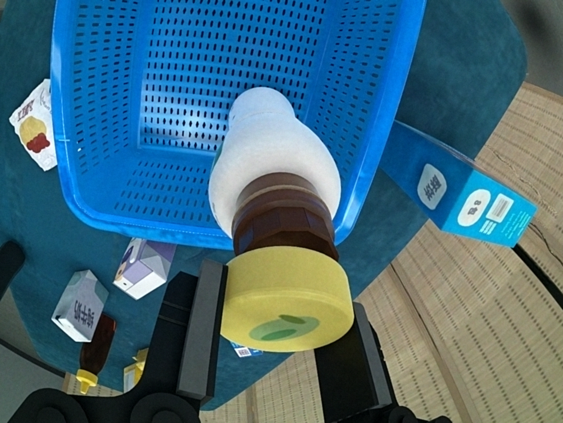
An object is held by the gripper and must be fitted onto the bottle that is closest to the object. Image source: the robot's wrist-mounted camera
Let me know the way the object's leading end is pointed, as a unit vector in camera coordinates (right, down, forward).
[0.00, -0.65, 0.76]

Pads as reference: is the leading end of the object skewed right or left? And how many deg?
0 degrees

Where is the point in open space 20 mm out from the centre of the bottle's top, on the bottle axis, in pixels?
(298, 316)

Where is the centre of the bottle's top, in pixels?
(289, 267)

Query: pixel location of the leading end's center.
(282, 286)

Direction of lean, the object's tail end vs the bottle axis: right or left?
left

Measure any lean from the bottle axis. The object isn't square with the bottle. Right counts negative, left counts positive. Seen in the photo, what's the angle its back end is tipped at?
7°

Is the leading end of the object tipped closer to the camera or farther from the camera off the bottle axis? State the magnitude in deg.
closer, 6 degrees

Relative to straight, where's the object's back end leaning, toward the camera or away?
It's leaning away from the camera.

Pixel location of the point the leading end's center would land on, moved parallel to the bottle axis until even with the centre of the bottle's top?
(279, 268)

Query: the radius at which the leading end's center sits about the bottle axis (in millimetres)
3.2 mm
